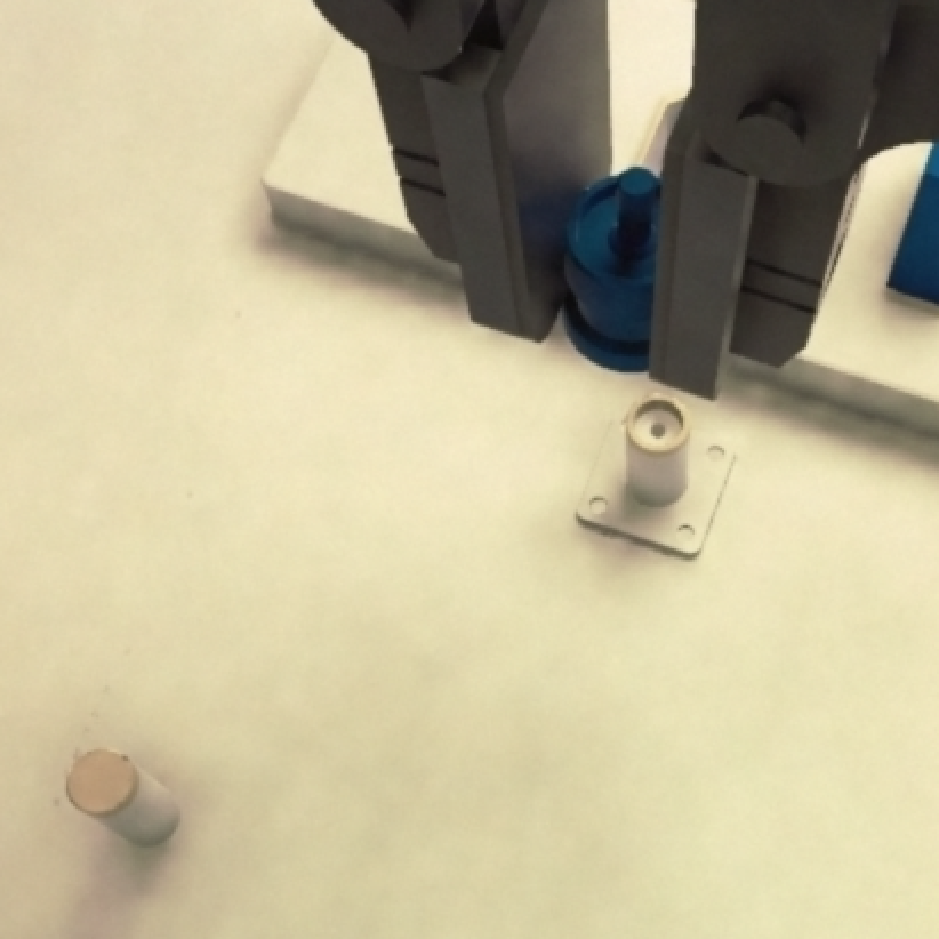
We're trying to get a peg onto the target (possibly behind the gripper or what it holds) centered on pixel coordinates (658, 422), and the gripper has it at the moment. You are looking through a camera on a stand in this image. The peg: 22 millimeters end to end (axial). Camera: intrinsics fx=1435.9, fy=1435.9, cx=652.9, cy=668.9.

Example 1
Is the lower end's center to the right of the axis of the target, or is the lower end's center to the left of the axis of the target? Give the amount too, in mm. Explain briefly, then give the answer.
Lower end at (628, 318), target at (658, 422)
Gap along the axis ≈ 26.2 mm
Pushed straight on, it lands at (626, 436)
Its miss has a component of 31.0 px left
Scale that way ≈ 8.18 px/mm
Offset = 31.0 / 8.18 = 3.8 mm
So: 3.8 mm left
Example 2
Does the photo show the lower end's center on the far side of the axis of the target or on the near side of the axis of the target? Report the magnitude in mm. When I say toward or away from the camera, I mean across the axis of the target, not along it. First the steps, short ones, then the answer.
Lower end at (628, 318), target at (658, 422)
Gap along the axis ≈ 26.2 mm
Pushed straight on, it lands at (626, 436)
Its miss has a component of 15.2 px to the near side
Scale that way ≈ 7.31 px/mm
Offset = 15.2 / 7.31 = 2.1 mm
So: 2.1 mm to the near side
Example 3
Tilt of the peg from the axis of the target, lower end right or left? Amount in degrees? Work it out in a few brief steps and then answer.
Lower end at (628, 318)
20 mm back along its center line: (634, 194)
If it were straight, that would be at (630, 197)
The difference has a component of 3.3 px right
At about 10.92 px/mm, that's 3.3 / 10.92 = 0.3 mm
Its upper end leans asin(0.3 / 20) = 1° that way, so its lower end points left
So: 1 degree left
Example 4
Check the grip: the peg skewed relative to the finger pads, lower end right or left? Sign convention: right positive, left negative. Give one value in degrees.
-1
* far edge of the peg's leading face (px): (631, 260)
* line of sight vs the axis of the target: 28 degrees
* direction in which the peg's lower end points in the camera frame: [-0.04, 0.34, 0.94]
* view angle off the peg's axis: 33 degrees
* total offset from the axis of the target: 4.3 mm
